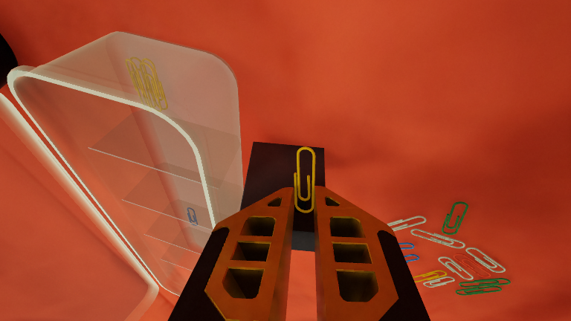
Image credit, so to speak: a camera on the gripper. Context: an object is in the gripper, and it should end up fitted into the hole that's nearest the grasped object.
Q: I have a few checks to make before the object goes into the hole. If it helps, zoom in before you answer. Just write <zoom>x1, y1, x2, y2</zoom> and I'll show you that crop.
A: <zoom>240, 140, 360, 260</zoom>
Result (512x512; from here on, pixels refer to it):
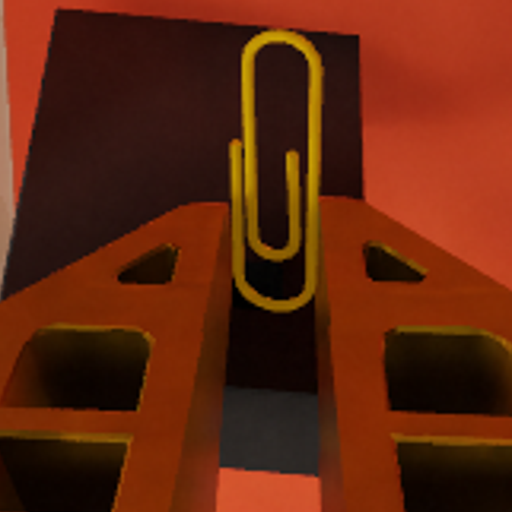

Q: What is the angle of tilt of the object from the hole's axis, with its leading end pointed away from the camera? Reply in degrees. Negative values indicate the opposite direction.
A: -15

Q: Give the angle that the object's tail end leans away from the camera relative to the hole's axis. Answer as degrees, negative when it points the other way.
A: 15

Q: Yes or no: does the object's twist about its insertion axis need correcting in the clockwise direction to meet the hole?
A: No

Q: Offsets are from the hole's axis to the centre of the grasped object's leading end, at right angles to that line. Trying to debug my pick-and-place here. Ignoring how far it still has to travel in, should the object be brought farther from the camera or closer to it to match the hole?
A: Farther

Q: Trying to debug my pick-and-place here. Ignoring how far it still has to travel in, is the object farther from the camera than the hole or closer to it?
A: Closer

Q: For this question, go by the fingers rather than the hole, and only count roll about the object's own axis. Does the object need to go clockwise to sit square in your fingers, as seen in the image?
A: No

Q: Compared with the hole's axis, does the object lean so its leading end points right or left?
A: right

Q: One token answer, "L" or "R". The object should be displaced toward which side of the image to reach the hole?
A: L

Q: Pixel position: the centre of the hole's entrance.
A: (221, 282)

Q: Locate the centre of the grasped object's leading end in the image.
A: (274, 309)

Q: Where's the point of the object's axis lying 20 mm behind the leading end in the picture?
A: (273, 159)

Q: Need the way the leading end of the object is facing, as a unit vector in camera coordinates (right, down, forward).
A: [0.04, 0.84, 0.54]

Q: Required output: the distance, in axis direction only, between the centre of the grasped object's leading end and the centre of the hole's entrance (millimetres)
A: 5.6

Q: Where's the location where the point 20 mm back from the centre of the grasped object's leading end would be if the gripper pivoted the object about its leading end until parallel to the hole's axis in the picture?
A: (298, 201)

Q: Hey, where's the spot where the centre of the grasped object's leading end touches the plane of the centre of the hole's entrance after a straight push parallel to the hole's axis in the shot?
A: (269, 335)
